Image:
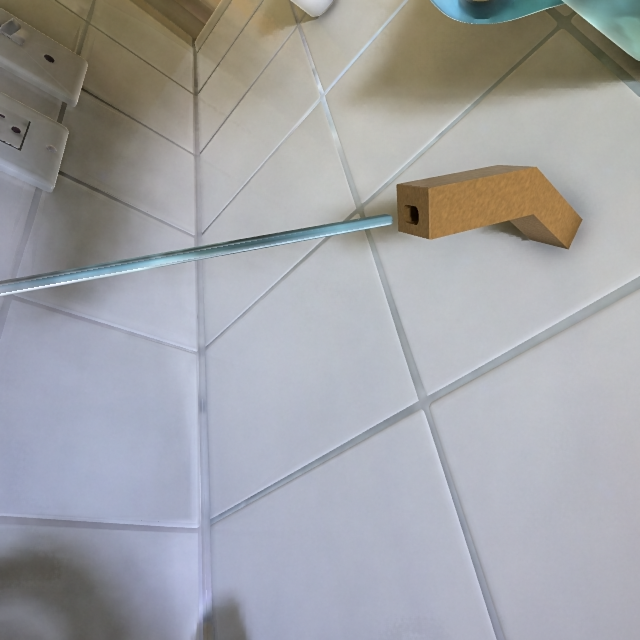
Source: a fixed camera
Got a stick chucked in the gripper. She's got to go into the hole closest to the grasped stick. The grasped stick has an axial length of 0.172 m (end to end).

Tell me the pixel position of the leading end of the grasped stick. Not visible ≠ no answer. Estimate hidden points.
(388, 219)
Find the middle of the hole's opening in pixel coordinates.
(411, 214)
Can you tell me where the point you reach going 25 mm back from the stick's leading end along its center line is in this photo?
(302, 234)
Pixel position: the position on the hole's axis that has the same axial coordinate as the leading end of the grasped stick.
(388, 219)
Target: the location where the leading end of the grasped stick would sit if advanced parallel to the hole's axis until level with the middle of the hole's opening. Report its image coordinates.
(410, 214)
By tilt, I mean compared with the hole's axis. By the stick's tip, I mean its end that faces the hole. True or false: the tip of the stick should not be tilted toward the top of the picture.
False
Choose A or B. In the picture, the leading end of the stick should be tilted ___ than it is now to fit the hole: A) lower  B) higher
B
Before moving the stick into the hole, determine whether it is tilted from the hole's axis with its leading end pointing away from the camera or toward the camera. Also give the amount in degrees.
3 degrees toward
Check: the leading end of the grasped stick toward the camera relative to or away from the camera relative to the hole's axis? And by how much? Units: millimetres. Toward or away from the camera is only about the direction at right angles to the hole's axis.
0.0 mm
